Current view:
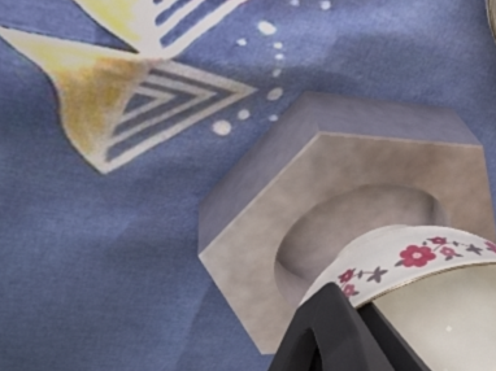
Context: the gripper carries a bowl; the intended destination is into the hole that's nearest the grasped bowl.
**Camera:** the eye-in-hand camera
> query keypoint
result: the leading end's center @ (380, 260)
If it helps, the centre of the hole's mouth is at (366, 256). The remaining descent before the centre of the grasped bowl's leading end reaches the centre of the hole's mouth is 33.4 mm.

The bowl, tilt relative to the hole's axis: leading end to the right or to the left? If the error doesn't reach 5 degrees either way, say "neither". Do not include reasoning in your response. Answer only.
neither

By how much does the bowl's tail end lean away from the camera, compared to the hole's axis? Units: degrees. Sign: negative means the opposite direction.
8

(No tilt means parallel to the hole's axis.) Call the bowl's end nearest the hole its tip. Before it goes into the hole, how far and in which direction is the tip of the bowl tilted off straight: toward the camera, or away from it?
8° toward the camera

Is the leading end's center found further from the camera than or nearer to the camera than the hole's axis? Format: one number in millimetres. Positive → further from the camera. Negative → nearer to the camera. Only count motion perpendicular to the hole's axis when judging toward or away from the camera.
-32.5
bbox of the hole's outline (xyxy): [274, 182, 451, 320]
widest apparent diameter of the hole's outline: 185 px
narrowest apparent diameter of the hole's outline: 127 px
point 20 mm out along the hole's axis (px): (379, 291)
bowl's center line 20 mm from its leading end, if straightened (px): (397, 304)
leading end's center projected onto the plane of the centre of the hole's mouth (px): (358, 202)
